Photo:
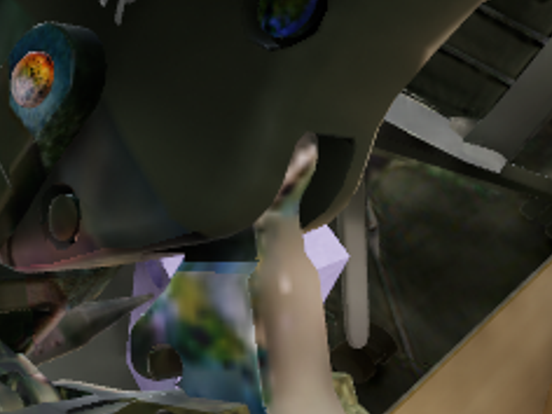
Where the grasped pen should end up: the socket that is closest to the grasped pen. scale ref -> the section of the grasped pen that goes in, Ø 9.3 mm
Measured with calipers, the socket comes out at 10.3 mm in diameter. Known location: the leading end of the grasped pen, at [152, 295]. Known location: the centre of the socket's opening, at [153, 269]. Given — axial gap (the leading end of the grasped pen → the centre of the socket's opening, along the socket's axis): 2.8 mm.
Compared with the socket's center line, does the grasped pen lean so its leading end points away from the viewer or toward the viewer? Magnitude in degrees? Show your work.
If it were straight, the grasped pen would be seen about 75° from end-on
It's seen about 65° from end-on
Its rear end leans 75 - 65 = 10° toward the viewer, so its leading end points away from the viewer
Answer: Away, 10°
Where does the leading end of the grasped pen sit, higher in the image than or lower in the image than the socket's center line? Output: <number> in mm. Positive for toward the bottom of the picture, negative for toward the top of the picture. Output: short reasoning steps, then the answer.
Leading end at [152, 295], socket at [153, 269]
Gap along the axis ≈ 2.8 mm
Pushed straight in, it lands at [163, 291]
Its miss has a component of 24.0 px toward the bottom of the picture
Scale that way ≈ 4.11 px/mm
Offset = 24.0 / 4.11 = 5.8 mm
Answer: 5.8
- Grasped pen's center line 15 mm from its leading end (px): [98, 316]
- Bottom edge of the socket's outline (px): [161, 289]
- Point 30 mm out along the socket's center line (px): [39, 314]
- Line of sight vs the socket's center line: 75°
